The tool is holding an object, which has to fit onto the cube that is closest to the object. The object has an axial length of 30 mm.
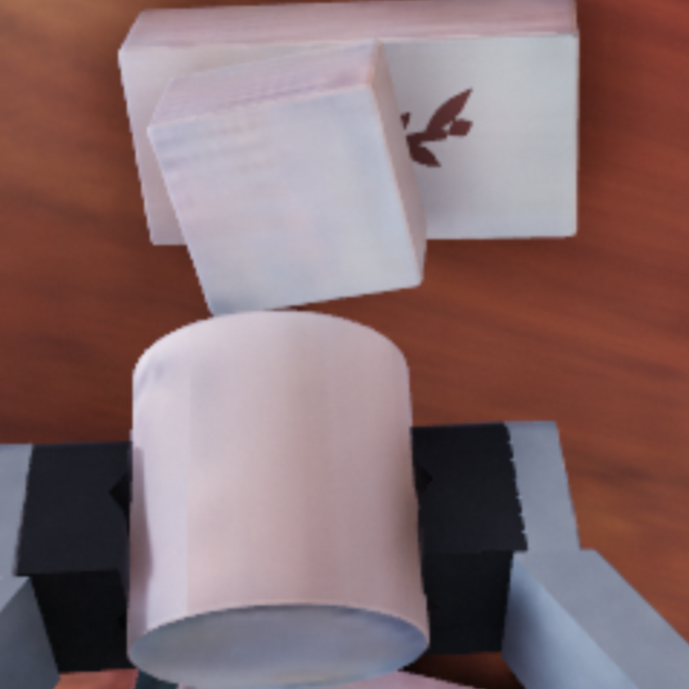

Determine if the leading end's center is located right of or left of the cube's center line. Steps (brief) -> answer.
Leading end at (271, 376), cube at (287, 209)
Gap along the axis ≈ 38.2 mm
Pushed straight on, it lands at (312, 200)
Its miss has a component of 22.0 px right
Scale that way ≈ 7.8 px/mm
Offset = 22.0 / 7.8 = 2.8 mm
Answer: right
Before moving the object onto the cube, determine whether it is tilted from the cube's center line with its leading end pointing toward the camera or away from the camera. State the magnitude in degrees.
toward, 25 degrees
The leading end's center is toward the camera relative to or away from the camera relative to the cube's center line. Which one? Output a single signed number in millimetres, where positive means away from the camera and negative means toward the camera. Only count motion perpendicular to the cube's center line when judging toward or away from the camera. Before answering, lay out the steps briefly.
Leading end at (271, 376), cube at (287, 209)
Gap along the axis ≈ 38.2 mm
Pushed straight on, it lands at (312, 200)
Its miss has a component of 14.5 px toward the camera
Scale that way ≈ 6.74 px/mm
Offset = 14.5 / 6.74 = 2.2 mm
Answer: -2.2
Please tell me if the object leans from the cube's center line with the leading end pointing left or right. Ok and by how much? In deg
left, 13 degrees
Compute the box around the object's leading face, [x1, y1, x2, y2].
[133, 308, 406, 434]
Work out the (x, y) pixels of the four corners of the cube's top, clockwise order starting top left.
(142, 126), (372, 83), (425, 287), (211, 321)
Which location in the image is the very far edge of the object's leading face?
(243, 433)
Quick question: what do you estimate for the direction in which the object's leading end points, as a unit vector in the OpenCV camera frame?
[-0.05, -0.87, 0.50]
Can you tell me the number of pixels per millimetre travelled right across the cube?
7.8
